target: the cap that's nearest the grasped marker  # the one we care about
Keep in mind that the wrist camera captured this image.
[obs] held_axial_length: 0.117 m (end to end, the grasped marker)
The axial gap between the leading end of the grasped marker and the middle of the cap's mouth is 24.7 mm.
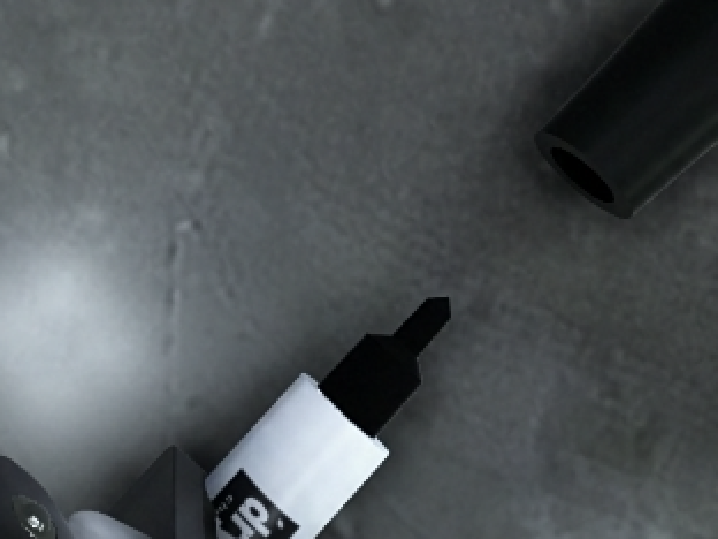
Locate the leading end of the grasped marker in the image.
[449, 296]
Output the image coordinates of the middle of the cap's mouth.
[581, 174]
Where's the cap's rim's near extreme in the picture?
[589, 167]
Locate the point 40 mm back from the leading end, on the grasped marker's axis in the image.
[251, 516]
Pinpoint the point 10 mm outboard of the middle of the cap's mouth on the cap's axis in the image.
[528, 225]
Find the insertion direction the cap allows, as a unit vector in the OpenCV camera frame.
[0.72, -0.69, -0.02]
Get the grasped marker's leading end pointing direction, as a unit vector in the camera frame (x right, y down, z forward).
[0.67, -0.74, -0.01]
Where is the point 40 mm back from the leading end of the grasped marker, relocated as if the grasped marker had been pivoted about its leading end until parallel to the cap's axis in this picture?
[234, 499]
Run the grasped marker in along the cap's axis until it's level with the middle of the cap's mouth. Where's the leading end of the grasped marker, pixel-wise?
[583, 170]
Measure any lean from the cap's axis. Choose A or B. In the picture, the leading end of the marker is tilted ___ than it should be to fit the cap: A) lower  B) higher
B
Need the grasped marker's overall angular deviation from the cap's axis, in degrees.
4°
